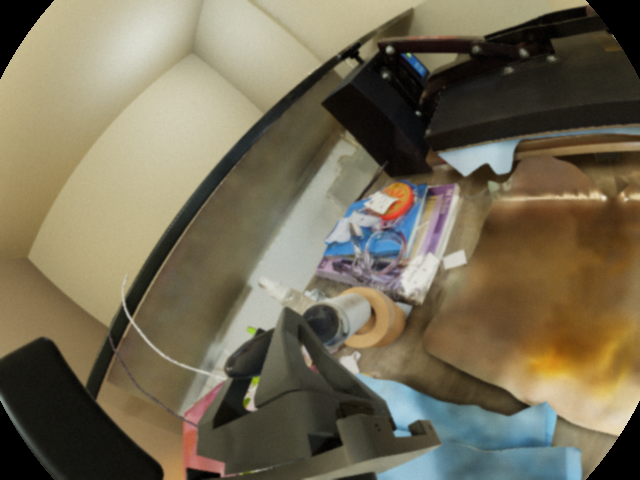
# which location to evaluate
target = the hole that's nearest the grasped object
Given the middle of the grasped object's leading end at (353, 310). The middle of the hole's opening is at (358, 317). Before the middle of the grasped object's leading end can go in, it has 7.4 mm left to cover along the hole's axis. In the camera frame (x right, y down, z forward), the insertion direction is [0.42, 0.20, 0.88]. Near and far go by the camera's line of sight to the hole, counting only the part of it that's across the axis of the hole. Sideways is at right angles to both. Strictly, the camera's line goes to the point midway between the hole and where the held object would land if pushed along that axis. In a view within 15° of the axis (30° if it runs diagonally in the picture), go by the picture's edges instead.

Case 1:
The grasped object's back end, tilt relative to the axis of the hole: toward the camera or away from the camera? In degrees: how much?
2° toward
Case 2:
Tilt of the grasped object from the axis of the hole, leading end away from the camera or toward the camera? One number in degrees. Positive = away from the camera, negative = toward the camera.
+2
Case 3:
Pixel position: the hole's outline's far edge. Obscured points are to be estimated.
(342, 322)
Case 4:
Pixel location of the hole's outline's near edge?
(375, 313)
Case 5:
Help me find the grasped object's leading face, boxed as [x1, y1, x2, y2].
[336, 293, 371, 327]
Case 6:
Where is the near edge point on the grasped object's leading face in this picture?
(370, 305)
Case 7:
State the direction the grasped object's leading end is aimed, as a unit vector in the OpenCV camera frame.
[0.36, 0.14, 0.92]
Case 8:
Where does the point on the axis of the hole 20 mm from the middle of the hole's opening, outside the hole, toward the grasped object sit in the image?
(353, 319)
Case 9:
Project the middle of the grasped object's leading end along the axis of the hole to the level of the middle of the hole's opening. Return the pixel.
(355, 310)
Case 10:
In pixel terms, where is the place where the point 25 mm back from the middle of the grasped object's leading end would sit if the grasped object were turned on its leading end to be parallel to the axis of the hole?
(346, 312)
